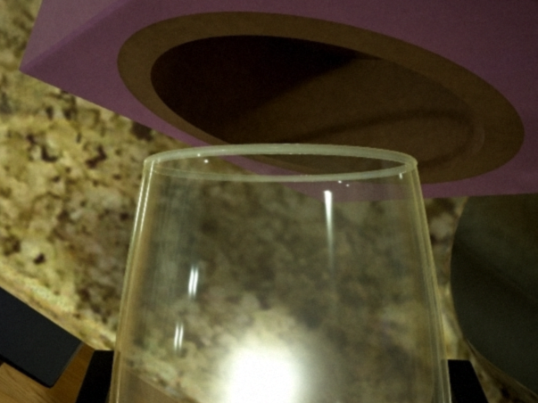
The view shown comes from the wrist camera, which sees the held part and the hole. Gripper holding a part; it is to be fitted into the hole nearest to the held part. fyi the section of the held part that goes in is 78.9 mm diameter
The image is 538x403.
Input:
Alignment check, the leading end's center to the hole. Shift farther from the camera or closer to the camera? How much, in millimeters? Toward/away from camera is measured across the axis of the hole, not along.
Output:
closer, 10.3 mm
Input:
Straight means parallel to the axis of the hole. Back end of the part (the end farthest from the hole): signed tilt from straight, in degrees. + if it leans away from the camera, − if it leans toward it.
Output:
10°
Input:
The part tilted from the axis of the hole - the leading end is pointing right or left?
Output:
left
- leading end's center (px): (279, 163)
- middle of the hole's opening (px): (310, 120)
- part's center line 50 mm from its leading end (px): (278, 360)
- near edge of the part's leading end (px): (286, 143)
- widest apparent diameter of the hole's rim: 339 px
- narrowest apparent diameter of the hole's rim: 124 px
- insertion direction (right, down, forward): [0.23, -0.95, 0.22]
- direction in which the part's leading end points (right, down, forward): [0.00, -1.00, 0.07]
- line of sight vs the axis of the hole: 69°
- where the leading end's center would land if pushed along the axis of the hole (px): (286, 129)
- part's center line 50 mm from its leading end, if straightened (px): (233, 359)
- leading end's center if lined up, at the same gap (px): (303, 156)
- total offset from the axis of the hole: 11.6 mm
